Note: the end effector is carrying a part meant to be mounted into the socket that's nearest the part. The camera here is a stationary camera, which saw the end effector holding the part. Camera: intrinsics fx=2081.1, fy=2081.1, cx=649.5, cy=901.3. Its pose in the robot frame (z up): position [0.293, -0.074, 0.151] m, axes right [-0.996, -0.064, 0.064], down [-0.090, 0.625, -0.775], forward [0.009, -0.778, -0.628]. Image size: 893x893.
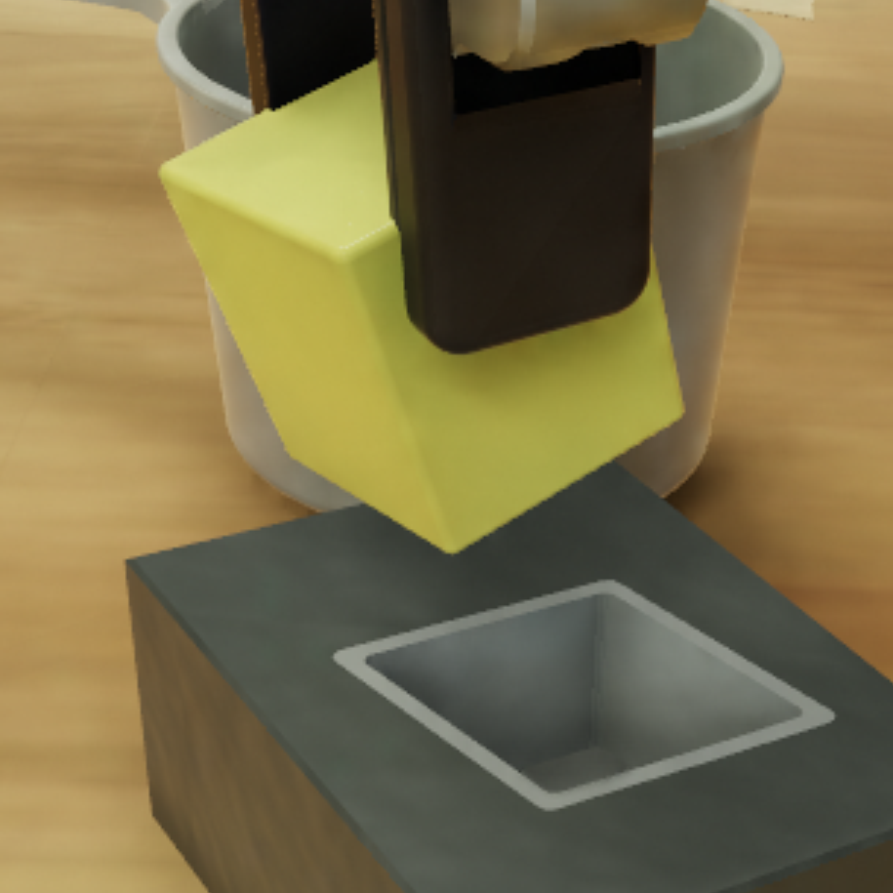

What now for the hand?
Swing the part's rear end 16 degrees right and 11 degrees away from the camera, pivoting on its leading end. Shift the part 10.7 mm right and 13.7 mm towards the camera. Then push it straight in.
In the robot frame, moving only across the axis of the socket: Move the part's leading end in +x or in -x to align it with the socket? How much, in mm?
-x, 11.9 mm
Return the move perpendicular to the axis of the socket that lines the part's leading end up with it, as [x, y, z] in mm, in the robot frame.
[-11.9, 12.7, 0.0]
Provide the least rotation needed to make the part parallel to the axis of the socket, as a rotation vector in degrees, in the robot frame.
[13, -15, 0]
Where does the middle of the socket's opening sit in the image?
(582, 685)
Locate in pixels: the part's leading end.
(483, 437)
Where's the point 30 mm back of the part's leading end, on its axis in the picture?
(392, 172)
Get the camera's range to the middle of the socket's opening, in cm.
21.2 cm
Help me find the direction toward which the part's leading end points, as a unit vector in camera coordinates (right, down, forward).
[0.21, 0.62, 0.76]
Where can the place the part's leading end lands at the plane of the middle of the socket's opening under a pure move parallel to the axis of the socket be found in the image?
(481, 610)
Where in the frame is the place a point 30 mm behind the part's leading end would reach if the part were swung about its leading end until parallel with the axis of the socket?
(488, 135)
